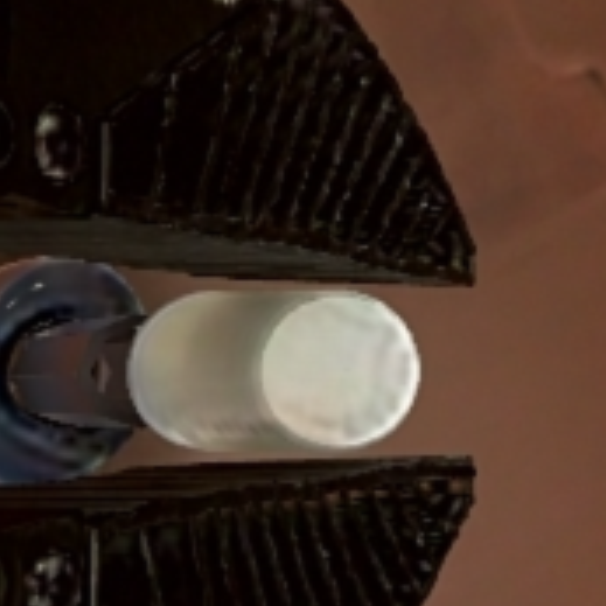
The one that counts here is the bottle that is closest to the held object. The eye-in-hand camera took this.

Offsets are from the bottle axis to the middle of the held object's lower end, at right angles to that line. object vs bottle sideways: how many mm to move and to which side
4.3 mm, left
